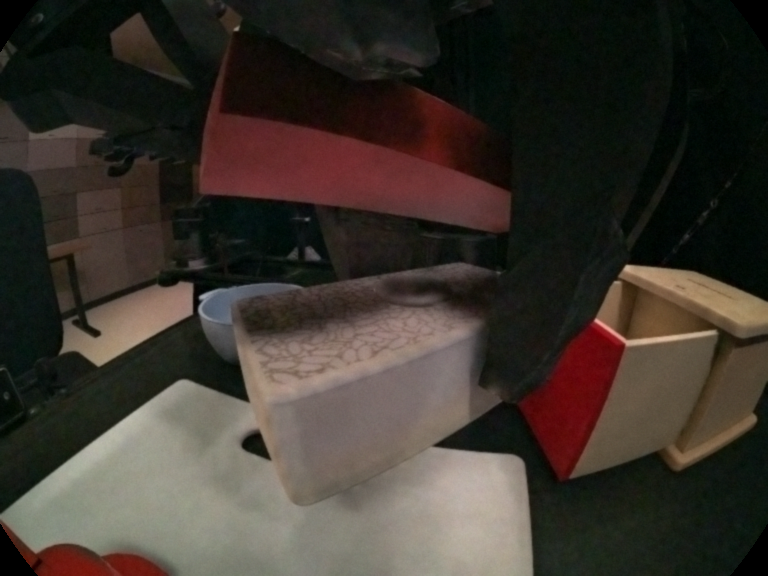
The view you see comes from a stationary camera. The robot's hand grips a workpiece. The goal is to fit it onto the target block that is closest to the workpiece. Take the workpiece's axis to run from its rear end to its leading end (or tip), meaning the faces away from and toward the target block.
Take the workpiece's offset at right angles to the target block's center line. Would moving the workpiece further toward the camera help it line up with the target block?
No
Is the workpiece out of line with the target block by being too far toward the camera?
Yes
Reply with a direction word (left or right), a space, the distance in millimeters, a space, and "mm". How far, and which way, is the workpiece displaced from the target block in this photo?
right 2.8 mm
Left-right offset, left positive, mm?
-2.8 mm
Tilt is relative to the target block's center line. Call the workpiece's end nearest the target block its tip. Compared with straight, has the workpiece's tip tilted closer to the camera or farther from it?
Closer to the camera.
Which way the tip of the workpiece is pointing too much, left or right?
It points too much to the right.
